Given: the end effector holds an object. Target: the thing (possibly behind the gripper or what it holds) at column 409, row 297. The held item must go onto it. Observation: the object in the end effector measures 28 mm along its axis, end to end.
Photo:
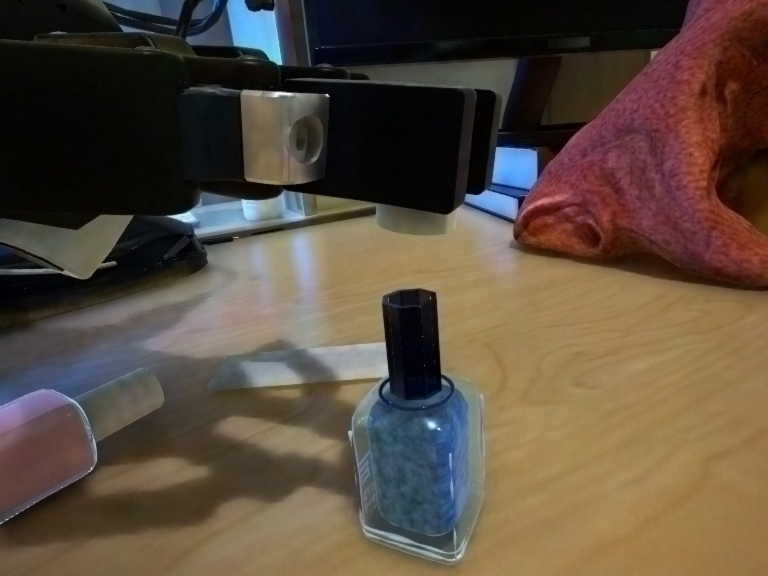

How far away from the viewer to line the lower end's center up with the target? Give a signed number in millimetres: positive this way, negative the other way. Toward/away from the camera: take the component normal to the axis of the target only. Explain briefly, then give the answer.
Lower end at (415, 224), target at (409, 297)
Gap along the axis ≈ 17.4 mm
Pushed straight on, it lands at (420, 298)
Its miss has a component of 1.3 px toward the viewer
Scale that way ≈ 1.44 px/mm
Offset = 1.3 / 1.44 = 0.9 mm
So: 0.9
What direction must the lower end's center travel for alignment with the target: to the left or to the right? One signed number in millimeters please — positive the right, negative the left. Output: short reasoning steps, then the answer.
Lower end at (415, 224), target at (409, 297)
Gap along the axis ≈ 17.4 mm
Pushed straight on, it lands at (420, 298)
Its miss has a component of 10.9 px to the right
Scale that way ≈ 4.27 px/mm
Offset = 10.9 / 4.27 = 2.6 mm
So: -2.6
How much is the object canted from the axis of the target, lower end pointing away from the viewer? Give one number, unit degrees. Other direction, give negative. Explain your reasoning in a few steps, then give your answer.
Lower end at (415, 224)
10 mm back along its center line: (419, 179)
If it were straight, that would be at (412, 178)
The difference has a component of 0.4 px toward the viewer
At about 0.51 px/mm, that's 0.4 / 0.51 = 0.8 mm
Its back end leans asin(0.8 / 10) = 5° that way, so its lower end points away from the viewer
So: 5
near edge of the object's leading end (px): (416, 236)
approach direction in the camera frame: [0.09, 0.95, 0.31]
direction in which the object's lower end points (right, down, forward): [-0.06, 0.92, 0.39]
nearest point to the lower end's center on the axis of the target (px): (403, 224)
